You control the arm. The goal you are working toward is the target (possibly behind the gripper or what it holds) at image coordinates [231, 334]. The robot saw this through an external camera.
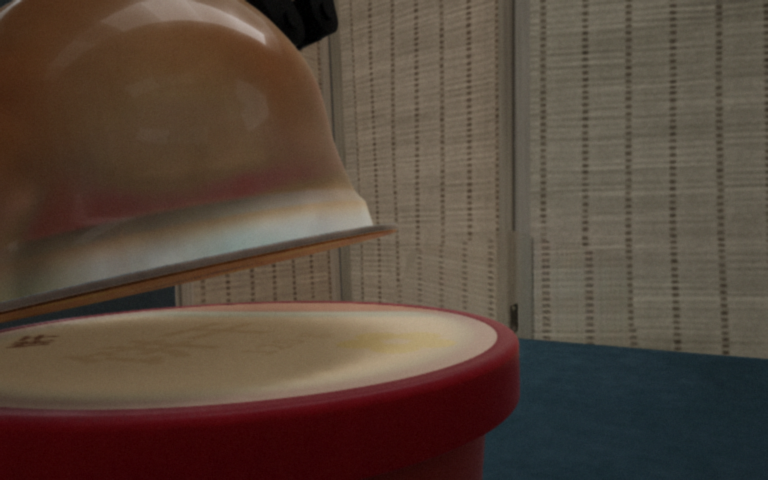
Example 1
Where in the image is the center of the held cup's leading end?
(162, 285)

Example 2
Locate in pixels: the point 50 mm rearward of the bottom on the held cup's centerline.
(108, 42)

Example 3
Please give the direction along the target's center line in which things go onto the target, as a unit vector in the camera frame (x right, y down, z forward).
[0.02, 1.00, 0.02]

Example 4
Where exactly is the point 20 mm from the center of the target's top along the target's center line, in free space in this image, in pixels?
(228, 239)

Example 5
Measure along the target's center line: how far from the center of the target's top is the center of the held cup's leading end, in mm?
11.3 mm

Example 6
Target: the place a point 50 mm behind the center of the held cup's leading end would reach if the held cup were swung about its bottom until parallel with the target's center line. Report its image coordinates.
(155, 33)

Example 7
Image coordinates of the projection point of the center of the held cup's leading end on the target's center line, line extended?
(229, 280)

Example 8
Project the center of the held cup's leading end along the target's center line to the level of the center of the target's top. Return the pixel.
(164, 341)

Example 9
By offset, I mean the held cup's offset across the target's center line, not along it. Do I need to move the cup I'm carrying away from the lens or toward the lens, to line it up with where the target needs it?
I need to move it away from the lens.

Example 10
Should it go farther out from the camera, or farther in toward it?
Farther out from the camera, 3.6 mm.

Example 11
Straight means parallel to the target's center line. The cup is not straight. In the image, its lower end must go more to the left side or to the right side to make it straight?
left

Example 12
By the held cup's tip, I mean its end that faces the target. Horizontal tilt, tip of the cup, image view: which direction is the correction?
Left

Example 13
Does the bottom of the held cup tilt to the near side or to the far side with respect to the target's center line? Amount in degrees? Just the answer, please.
Near side, 5°

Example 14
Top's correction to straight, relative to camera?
5° toward the camera.
